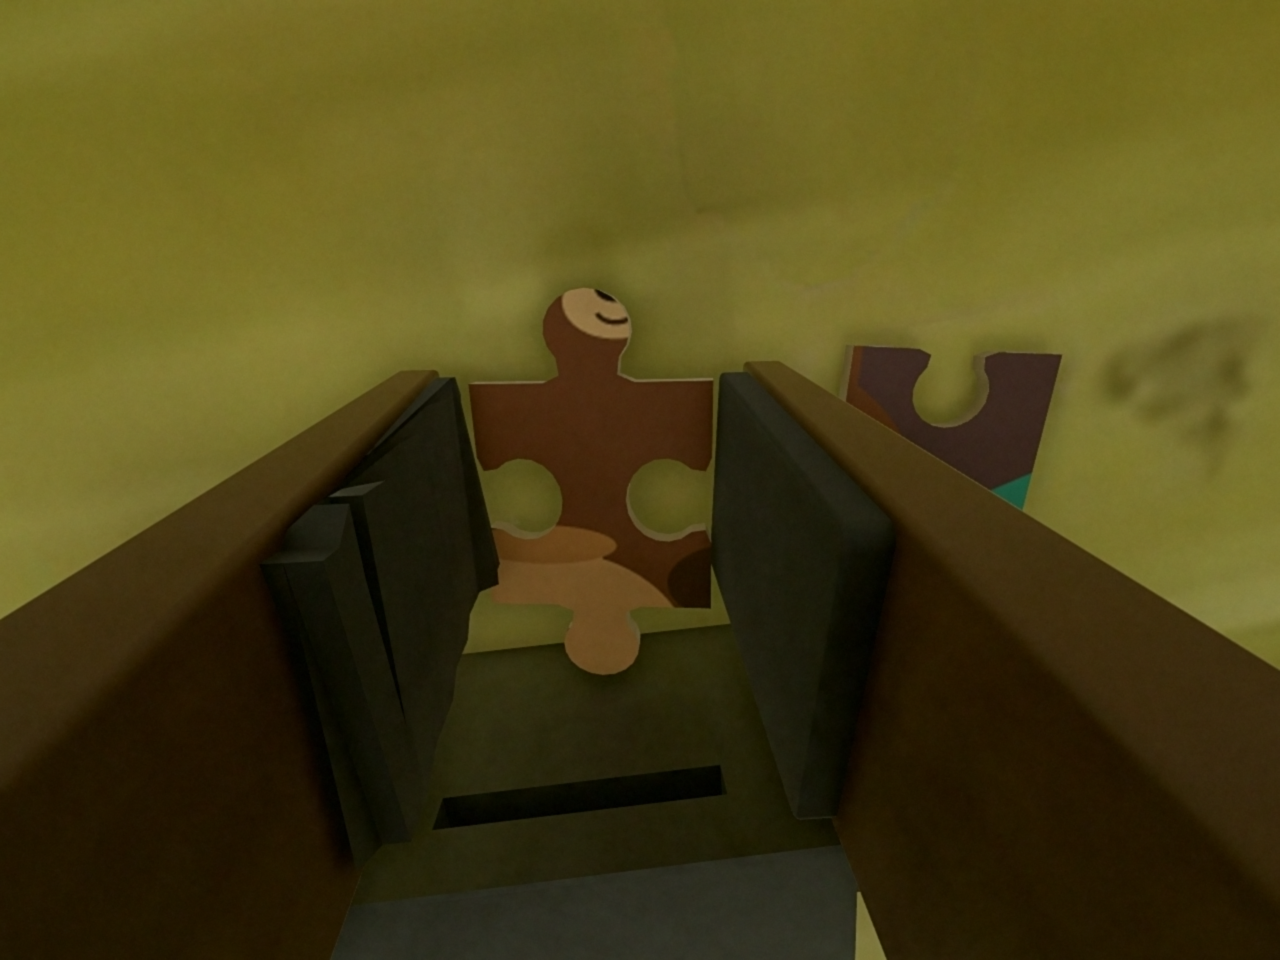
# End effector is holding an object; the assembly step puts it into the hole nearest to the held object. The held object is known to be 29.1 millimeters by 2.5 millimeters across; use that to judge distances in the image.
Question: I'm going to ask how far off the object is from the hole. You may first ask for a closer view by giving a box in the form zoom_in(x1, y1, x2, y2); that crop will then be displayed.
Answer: zoom_in(120, 100, 910, 890)
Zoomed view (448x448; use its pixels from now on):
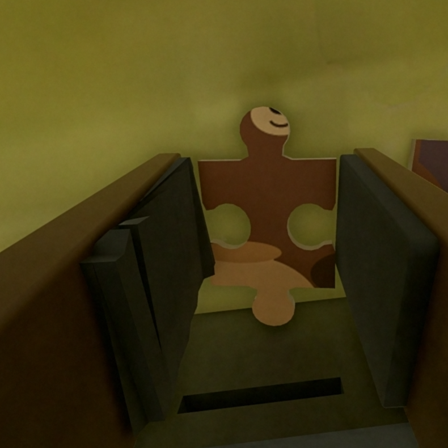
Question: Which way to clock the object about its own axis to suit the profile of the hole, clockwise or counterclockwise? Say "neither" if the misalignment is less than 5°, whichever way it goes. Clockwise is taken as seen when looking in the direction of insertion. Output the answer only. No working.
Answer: Counterclockwise
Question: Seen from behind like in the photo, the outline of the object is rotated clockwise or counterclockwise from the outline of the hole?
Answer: clockwise
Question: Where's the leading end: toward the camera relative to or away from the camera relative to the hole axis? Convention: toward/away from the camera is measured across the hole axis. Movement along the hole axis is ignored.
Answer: Away
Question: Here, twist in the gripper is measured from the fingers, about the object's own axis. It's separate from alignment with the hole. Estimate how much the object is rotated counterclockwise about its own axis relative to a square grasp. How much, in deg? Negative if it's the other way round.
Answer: -9
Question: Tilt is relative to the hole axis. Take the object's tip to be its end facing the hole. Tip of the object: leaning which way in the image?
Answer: Left
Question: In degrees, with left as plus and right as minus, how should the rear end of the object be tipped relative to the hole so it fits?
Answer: +4°
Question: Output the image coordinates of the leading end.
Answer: (274, 322)
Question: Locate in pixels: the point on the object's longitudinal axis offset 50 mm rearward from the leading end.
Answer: (263, 106)
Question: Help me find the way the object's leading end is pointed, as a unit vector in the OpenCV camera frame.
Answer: [0.03, 0.96, 0.27]
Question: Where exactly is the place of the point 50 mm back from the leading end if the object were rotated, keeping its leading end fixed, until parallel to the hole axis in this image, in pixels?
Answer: (246, 107)
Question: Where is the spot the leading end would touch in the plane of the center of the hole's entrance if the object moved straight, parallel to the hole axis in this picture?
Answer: (275, 328)
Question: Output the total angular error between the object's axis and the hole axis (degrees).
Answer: 4°
